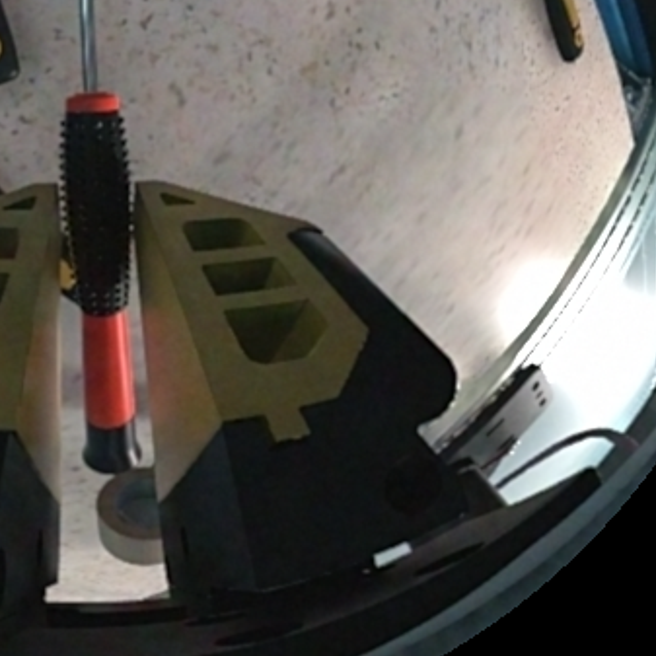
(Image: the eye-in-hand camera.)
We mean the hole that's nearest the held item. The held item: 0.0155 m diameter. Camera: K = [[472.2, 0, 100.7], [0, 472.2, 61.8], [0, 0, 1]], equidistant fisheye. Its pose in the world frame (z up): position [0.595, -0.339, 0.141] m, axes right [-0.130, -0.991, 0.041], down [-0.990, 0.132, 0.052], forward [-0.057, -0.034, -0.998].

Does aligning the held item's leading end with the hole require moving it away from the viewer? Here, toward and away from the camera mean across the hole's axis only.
Yes
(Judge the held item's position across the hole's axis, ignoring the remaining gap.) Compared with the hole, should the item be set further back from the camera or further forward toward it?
Further back
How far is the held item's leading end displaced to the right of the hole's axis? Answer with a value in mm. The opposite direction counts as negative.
-9.7
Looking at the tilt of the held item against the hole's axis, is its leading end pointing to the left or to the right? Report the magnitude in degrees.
Right, 1°
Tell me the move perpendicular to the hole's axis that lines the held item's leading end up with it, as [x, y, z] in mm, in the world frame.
[-0.9, -10.1, -5.4]
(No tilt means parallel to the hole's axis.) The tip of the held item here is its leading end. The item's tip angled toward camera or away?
toward
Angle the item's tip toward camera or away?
away
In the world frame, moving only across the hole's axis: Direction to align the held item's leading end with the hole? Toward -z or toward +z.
-z
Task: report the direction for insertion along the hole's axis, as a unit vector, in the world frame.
[-1.00, 0.09, 0.00]
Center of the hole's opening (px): (148, 501)
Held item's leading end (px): (112, 457)
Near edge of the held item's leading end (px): (111, 478)
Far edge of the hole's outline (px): (146, 479)
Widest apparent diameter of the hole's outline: 64 px
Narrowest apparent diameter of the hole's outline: 46 px
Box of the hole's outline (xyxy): [116, 479, 179, 525]
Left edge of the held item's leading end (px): (82, 457)
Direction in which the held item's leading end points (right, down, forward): [0.05, 1.00, -0.02]
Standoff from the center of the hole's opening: 32.5 mm
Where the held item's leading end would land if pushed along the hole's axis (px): (115, 517)
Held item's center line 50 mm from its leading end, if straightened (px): (104, 309)
